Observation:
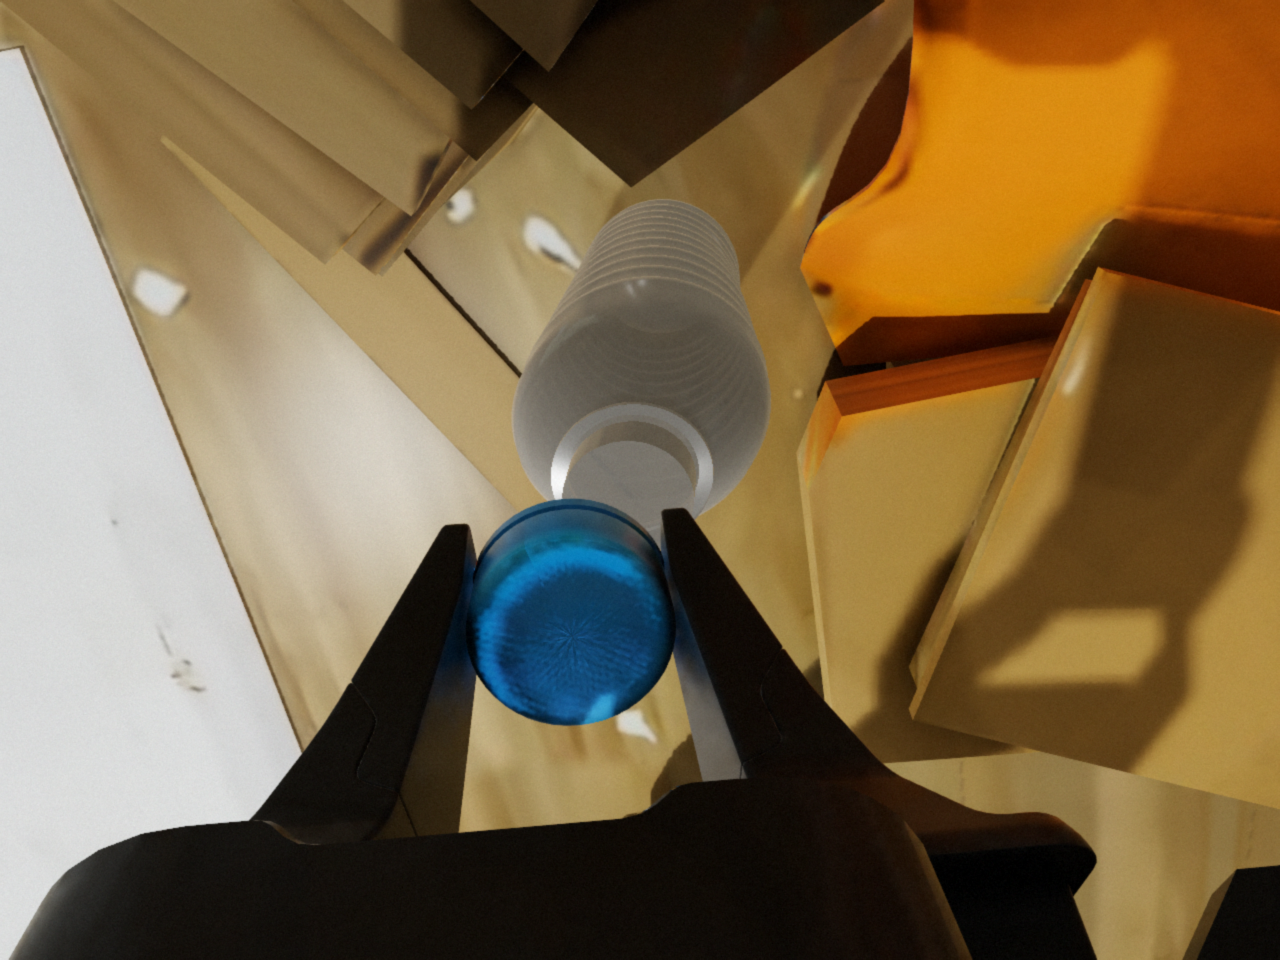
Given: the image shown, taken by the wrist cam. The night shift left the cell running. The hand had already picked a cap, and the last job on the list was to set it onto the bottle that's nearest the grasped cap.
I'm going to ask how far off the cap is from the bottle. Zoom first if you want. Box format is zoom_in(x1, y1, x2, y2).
zoom_in(320, 330, 760, 770)
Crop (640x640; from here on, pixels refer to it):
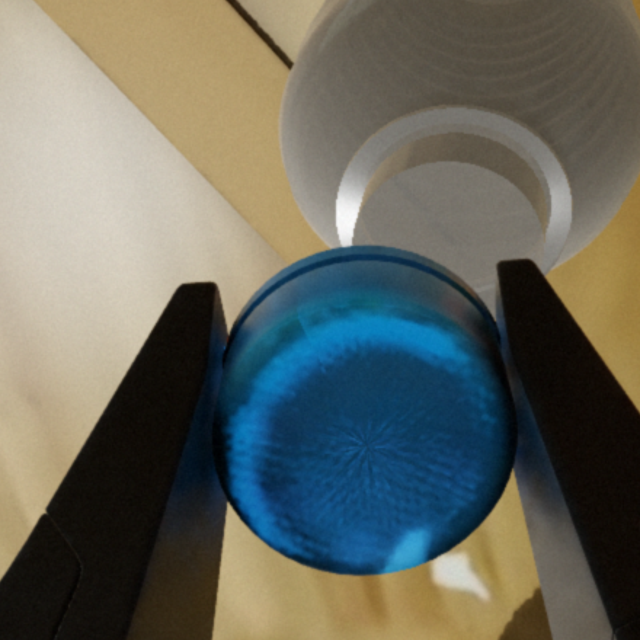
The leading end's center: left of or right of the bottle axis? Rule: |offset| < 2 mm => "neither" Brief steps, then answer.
Leading end at (365, 381), bottle at (448, 248)
Gap along the axis ≈ 38.9 mm
Pushed straight on, it lands at (385, 226)
Its miss has a component of 64.3 px left
Scale that way ≈ 7.37 px/mm
Offset = 64.3 / 7.37 = 8.7 mm
So: left
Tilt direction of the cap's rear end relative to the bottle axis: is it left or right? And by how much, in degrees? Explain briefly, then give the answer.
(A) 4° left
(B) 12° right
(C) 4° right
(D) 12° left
Leading end at (365, 381)
10 mm back along its center line: (367, 420)
If it were straight, that would be at (359, 433)
The difference has a component of 7.1 px right
At about 9.56 px/mm, that's 7.1 / 9.56 = 0.7 mm
Its rear end leans asin(0.7 / 10) = 4° that way, so its leading end points left
So: C
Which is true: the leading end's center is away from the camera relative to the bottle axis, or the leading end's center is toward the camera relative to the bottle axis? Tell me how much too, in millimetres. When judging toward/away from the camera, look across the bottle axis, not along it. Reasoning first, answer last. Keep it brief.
Leading end at (365, 381), bottle at (448, 248)
Gap along the axis ≈ 38.9 mm
Pushed straight on, it lands at (385, 226)
Its miss has a component of 17.0 px toward the camera
Scale that way ≈ 6.57 px/mm
Offset = 17.0 / 6.57 = 2.6 mm
So: toward, 2.6 mm
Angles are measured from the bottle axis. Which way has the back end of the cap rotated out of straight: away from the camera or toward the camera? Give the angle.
Toward the camera, 9°
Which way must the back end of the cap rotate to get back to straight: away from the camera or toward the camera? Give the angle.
Away from the camera, 9°
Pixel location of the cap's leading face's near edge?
(374, 244)
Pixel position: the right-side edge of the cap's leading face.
(508, 388)
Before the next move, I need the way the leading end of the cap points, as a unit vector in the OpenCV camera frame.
[-0.08, -0.29, 0.95]
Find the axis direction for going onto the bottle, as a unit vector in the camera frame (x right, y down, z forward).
[0.01, -0.44, 0.90]
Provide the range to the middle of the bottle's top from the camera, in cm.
19.8 cm
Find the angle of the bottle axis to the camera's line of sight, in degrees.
27°
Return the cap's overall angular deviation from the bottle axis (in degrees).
10°
